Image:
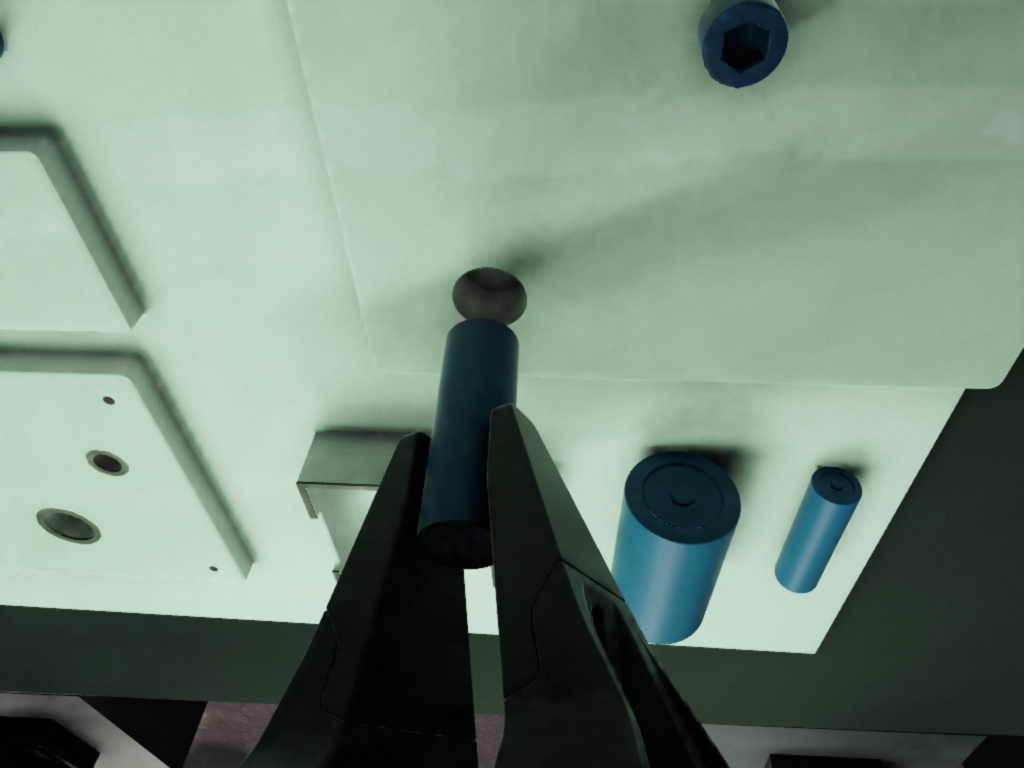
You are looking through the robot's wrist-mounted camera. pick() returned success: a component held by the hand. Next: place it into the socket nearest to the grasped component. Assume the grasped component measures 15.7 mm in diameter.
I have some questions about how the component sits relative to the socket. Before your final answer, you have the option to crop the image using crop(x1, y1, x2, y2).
crop(310, 160, 800, 650)
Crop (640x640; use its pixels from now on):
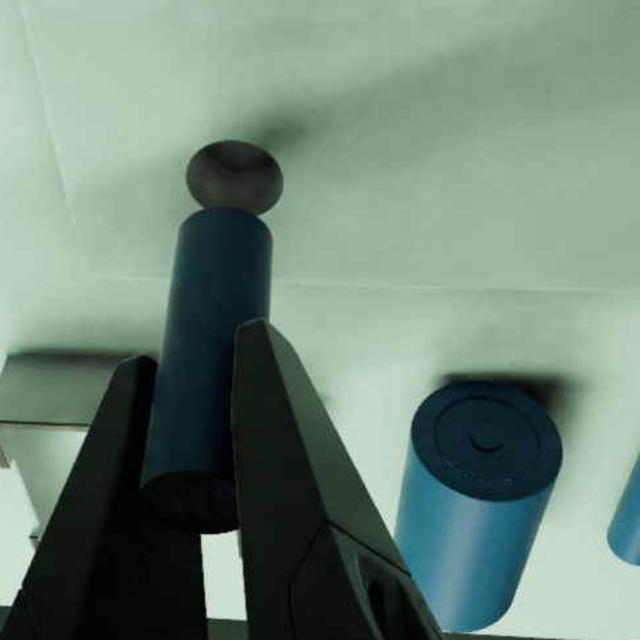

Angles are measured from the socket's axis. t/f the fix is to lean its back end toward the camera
true

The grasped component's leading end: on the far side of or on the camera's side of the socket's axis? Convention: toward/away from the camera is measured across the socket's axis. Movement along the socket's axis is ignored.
Far side

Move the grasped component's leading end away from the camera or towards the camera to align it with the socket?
Towards

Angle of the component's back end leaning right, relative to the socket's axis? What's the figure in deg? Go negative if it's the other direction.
3

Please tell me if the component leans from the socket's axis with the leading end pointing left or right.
Left
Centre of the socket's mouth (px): [234, 181]
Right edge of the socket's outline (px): [282, 189]
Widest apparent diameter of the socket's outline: 98 px
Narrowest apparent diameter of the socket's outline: 77 px
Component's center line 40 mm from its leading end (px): [205, 446]
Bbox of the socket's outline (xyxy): [186, 140, 282, 218]
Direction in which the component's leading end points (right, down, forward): [0.04, -0.73, 0.68]
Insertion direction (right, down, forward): [0.08, -0.70, 0.71]

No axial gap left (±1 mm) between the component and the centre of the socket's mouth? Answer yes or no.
No
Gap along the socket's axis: 13.4 mm
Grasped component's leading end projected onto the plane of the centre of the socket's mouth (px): [234, 189]
